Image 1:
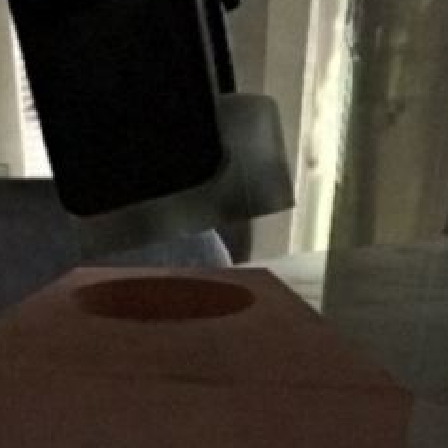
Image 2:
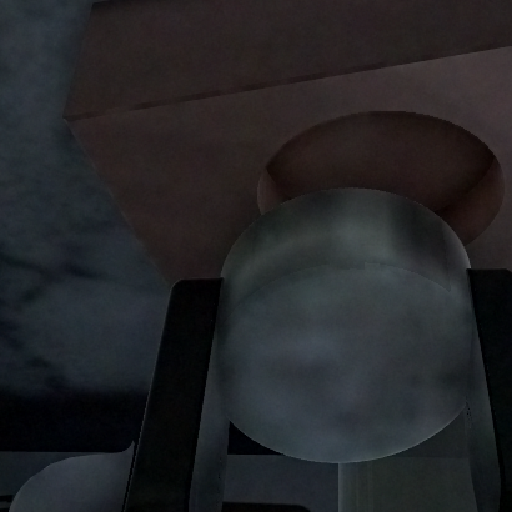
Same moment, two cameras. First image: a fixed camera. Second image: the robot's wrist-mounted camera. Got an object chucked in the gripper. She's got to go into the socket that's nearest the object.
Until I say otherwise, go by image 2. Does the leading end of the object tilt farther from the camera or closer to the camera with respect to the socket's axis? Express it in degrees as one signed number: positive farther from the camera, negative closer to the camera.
14
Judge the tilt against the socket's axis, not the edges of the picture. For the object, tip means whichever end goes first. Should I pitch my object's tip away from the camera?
No.
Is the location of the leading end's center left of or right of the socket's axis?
Left
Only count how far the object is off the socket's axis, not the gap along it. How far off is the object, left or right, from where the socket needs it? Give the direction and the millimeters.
5.5 mm left
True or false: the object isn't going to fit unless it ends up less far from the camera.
True
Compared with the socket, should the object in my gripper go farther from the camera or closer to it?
It should go closer to the camera.
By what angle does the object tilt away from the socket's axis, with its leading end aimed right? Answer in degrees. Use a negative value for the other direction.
-1
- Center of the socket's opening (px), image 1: [158, 293]
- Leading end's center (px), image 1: [182, 234]
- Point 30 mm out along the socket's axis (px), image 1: [159, 134]
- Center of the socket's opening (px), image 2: [382, 196]
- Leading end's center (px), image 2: [347, 289]
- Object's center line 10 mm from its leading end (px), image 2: [348, 337]
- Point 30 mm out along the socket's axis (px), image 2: [389, 374]
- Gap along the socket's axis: 12.3 mm
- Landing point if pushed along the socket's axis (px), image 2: [347, 222]
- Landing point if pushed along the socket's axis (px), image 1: [181, 302]
